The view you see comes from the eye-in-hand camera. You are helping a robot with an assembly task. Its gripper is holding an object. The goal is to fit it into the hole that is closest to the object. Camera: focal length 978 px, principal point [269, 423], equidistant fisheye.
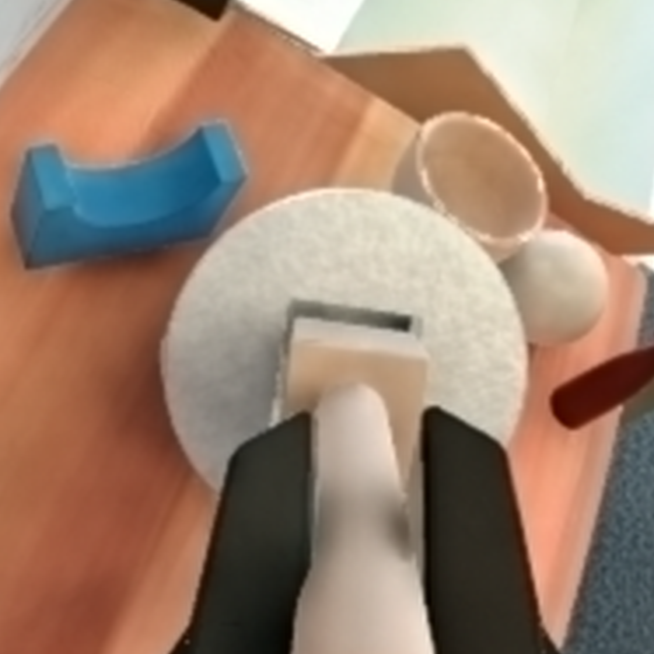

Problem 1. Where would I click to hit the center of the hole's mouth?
[346, 374]

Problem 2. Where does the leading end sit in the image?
[346, 383]

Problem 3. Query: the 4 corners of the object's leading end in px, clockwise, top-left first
[294, 315], [415, 333], [396, 449], [278, 433]

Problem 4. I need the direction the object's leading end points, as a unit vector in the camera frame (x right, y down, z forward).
[0.05, -0.23, 0.97]

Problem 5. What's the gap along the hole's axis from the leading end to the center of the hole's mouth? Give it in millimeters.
Can't tell exactly when looking along the axis: roughly 0 to 11 mm. A look from the side would help.

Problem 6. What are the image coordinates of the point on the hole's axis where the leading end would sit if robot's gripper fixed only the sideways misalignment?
[346, 375]

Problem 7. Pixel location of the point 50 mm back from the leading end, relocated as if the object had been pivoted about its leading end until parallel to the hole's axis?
[355, 443]

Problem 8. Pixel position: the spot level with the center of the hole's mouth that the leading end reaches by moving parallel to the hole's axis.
[346, 382]

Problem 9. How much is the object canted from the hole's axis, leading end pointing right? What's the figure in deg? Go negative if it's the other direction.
0

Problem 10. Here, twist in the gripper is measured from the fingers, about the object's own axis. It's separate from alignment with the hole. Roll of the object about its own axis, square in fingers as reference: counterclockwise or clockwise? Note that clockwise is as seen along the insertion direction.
clockwise

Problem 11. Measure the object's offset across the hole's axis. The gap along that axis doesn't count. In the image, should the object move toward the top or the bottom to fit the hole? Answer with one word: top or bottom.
top

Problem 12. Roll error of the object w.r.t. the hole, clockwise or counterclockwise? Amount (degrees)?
0 degrees
